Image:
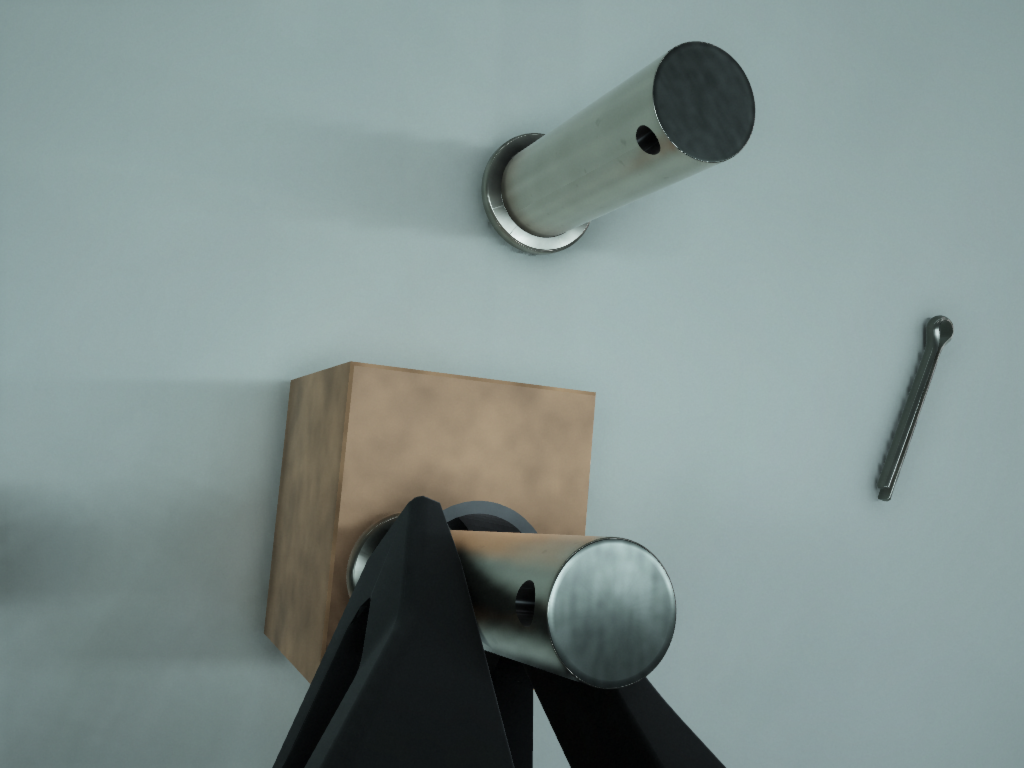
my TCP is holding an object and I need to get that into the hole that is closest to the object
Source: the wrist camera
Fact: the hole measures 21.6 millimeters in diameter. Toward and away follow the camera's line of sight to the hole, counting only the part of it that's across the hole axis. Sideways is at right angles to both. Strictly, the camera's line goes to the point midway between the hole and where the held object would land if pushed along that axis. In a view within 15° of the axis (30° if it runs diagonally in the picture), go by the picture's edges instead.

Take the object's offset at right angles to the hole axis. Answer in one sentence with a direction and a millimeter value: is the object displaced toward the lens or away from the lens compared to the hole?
It is displaced 11.9 mm toward the lens.
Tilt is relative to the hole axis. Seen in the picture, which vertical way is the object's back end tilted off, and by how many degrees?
Up, 4°
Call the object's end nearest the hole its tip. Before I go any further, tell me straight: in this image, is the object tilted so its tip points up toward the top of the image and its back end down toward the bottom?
No
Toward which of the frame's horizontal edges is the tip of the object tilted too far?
Toward the bottom edge
